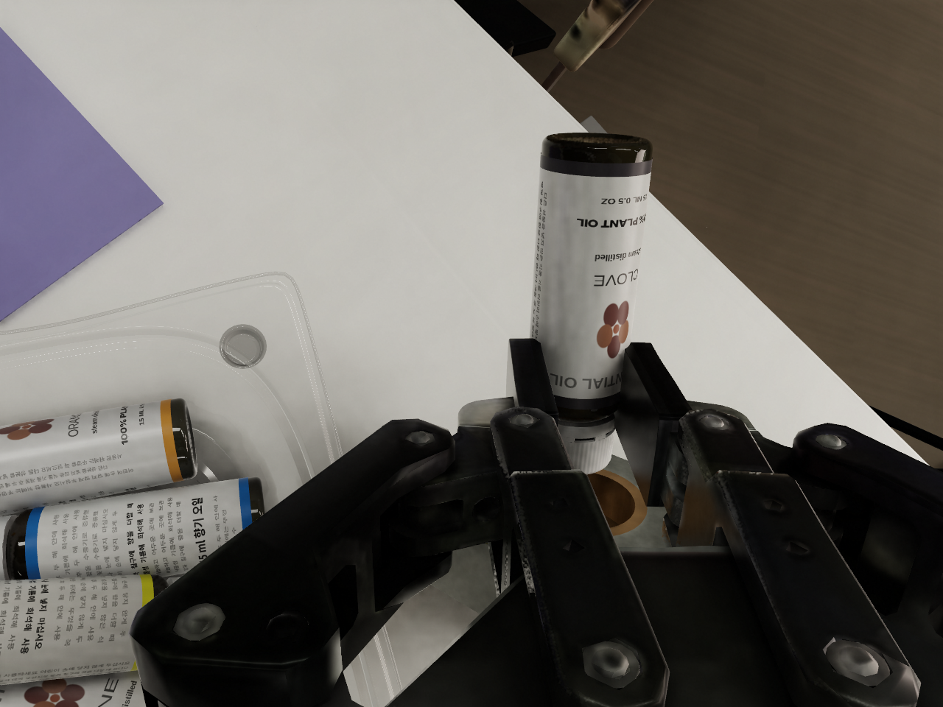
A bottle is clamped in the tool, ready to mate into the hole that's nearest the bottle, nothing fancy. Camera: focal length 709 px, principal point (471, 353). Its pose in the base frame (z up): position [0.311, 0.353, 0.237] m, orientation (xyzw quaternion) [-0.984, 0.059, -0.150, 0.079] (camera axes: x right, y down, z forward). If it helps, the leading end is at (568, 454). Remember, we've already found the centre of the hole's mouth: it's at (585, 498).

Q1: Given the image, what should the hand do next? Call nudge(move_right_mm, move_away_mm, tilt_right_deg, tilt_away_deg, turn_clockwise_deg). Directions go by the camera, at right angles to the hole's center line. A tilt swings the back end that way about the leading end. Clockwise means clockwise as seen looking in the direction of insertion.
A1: nudge(5.3, -8.0, 1, 0, 0)

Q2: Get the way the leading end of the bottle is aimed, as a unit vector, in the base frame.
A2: [0.01, -0.84, -0.54]

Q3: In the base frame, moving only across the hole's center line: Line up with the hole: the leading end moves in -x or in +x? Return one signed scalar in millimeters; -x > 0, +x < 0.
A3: -0.6

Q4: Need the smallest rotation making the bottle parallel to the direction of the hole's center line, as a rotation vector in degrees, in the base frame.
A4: [1, 0, -1]

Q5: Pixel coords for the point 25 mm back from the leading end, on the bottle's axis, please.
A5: (576, 365)

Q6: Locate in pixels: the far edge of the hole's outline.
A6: (587, 471)

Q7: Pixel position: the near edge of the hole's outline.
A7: (582, 528)

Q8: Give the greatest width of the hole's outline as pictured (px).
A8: 100

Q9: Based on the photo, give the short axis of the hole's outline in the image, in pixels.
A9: 56

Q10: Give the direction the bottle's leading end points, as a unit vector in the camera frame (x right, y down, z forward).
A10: [-0.02, 0.92, 0.39]

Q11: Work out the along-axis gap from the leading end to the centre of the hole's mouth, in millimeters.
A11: 7.1

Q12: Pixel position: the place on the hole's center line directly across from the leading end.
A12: (588, 474)

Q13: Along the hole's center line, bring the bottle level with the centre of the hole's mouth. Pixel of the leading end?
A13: (566, 477)
